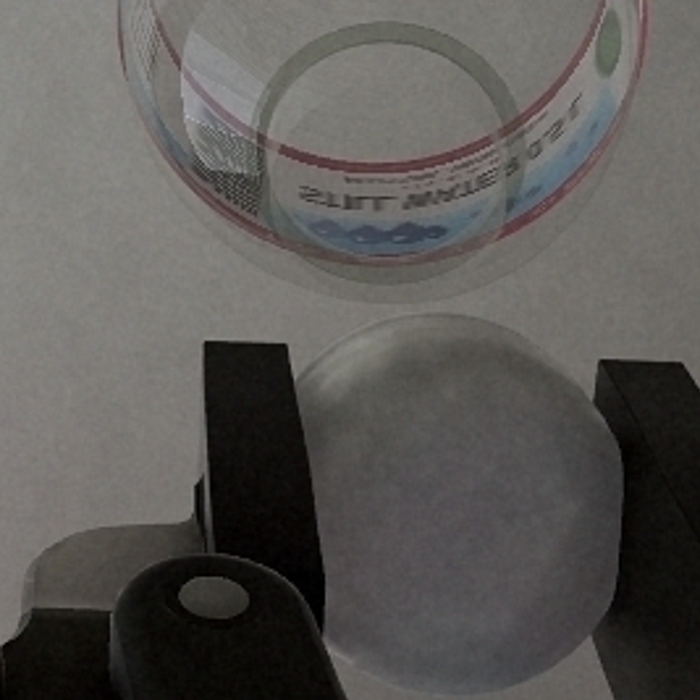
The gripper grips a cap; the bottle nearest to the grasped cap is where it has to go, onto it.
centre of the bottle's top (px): (387, 195)
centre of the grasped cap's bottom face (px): (433, 482)
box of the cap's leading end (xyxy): [260, 310, 607, 654]
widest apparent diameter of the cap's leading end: 349 px
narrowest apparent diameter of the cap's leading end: 343 px
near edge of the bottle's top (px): (379, 82)
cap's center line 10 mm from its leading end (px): (451, 517)
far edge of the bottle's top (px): (395, 304)
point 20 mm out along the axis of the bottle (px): (392, 281)
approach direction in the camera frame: [0.11, -0.27, 0.96]
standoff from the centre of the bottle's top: 31.3 mm
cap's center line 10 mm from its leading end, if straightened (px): (439, 548)
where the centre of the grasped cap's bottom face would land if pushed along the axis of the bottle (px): (419, 318)
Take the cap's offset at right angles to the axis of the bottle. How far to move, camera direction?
12.9 mm toward the camera.
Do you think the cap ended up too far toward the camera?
No
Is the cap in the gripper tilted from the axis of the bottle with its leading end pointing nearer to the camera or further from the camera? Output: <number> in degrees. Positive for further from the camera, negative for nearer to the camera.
14
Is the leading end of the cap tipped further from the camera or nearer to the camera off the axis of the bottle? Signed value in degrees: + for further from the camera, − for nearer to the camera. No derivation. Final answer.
14
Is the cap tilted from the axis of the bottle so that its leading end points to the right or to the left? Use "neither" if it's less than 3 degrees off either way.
left
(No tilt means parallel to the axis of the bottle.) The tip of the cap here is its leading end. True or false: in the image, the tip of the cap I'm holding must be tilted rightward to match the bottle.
True
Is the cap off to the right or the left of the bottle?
It's off to the right.
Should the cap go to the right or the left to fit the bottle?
It should go to the left.
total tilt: 15 degrees
